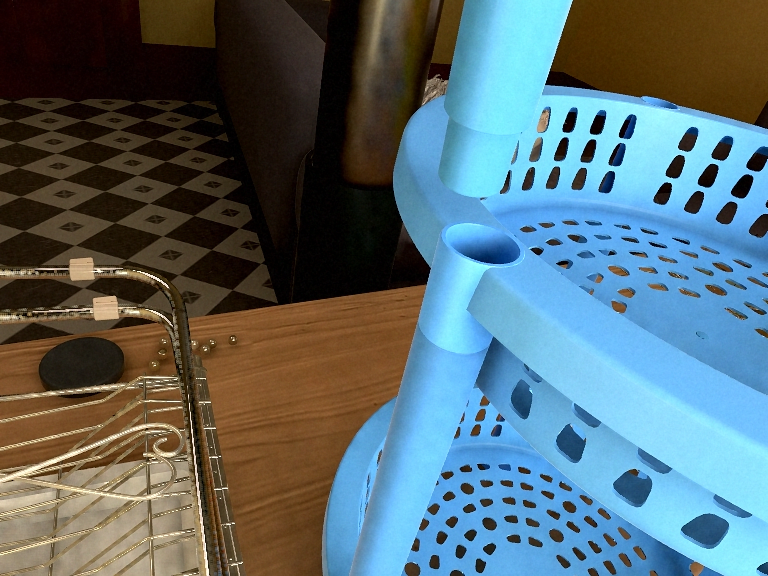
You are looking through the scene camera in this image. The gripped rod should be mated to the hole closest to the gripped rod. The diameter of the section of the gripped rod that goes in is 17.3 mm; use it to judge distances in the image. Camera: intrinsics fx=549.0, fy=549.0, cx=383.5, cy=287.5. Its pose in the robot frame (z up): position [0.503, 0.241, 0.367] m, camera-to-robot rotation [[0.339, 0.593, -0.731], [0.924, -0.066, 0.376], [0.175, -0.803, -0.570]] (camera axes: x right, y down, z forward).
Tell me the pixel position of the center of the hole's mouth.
[482, 242]
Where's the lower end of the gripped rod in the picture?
[470, 179]
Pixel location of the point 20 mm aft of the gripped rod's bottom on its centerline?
[489, 106]
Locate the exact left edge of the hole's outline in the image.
[446, 232]
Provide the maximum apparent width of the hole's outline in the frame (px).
75
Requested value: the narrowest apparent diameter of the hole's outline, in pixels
35
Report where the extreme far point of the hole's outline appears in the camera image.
[487, 226]
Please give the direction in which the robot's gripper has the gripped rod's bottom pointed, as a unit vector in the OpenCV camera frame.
[-0.12, 0.72, 0.68]
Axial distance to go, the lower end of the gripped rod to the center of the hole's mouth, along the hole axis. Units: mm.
13.1 mm
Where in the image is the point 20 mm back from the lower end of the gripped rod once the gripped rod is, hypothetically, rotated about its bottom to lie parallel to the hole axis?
[492, 102]
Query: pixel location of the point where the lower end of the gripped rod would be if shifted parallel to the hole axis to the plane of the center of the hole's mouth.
[457, 223]
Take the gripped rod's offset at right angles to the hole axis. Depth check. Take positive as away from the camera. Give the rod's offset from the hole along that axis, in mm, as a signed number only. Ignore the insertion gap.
+6.7
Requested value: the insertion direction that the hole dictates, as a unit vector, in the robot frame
[0.00, 0.00, -1.00]
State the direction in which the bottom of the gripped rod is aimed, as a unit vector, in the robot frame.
[-0.11, 0.10, -0.99]
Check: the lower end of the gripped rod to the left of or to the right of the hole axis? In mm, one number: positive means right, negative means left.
-7.9
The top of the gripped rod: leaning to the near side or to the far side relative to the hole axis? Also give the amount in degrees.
9° to the near side
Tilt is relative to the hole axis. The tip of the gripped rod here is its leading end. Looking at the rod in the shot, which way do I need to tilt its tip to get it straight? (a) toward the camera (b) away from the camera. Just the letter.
a
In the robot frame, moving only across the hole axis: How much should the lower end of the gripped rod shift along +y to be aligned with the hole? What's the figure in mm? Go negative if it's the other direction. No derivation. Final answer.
2.5
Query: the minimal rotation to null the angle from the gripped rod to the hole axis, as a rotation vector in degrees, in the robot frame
[-6, -6, 0]
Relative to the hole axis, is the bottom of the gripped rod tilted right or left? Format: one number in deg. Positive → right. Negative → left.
1
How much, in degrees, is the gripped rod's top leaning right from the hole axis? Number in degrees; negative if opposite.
-1
